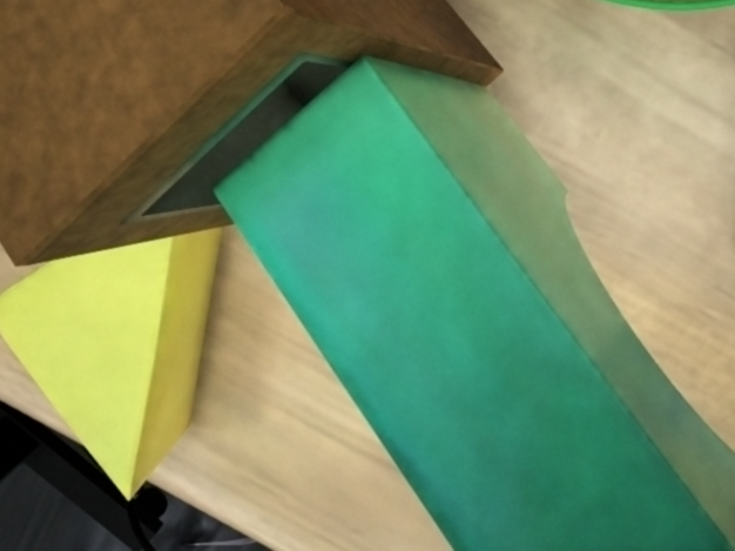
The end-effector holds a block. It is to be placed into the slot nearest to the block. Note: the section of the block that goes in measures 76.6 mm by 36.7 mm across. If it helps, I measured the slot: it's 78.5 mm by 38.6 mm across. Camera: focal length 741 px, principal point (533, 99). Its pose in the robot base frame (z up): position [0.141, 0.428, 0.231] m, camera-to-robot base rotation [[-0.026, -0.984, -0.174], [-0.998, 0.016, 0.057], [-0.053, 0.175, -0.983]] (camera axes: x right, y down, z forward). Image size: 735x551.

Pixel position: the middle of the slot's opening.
(339, 137)

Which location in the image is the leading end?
(376, 125)

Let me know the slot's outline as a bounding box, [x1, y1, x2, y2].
[139, 59, 465, 216]

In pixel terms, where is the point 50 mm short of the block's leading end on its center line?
(514, 310)

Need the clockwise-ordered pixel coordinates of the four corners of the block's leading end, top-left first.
(209, 187), (361, 52), (485, 85), (385, 170)

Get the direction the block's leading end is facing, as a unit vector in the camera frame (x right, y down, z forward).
[-0.62, -0.77, 0.18]

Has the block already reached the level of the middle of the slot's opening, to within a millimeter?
Yes

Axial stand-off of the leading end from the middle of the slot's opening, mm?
0.6 mm

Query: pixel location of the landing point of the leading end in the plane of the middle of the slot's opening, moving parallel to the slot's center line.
(374, 123)

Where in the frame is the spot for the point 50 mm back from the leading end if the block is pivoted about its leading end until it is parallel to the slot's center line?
(517, 307)

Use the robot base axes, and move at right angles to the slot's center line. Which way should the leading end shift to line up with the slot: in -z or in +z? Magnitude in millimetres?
+z, 9.2 mm

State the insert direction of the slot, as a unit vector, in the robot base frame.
[0.73, 0.63, -0.28]

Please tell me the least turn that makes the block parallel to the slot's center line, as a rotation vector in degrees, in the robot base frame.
[0, 0, 1]

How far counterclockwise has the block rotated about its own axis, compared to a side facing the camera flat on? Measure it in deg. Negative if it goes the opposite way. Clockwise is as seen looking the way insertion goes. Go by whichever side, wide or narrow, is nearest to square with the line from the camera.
19

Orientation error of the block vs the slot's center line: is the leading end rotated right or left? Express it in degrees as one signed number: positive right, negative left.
1

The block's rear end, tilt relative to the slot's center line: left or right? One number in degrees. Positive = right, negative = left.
-1

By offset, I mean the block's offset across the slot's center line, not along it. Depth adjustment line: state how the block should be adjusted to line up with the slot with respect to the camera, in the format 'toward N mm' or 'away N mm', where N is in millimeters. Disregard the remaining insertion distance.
toward 7.2 mm

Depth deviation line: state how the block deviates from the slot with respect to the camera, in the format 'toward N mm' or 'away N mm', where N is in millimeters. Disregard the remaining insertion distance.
away 7.2 mm

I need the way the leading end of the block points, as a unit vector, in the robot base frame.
[0.74, 0.61, -0.28]

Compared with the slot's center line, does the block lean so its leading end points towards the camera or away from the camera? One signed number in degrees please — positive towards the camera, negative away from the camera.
0

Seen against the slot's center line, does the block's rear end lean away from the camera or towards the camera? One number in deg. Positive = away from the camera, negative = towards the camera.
0
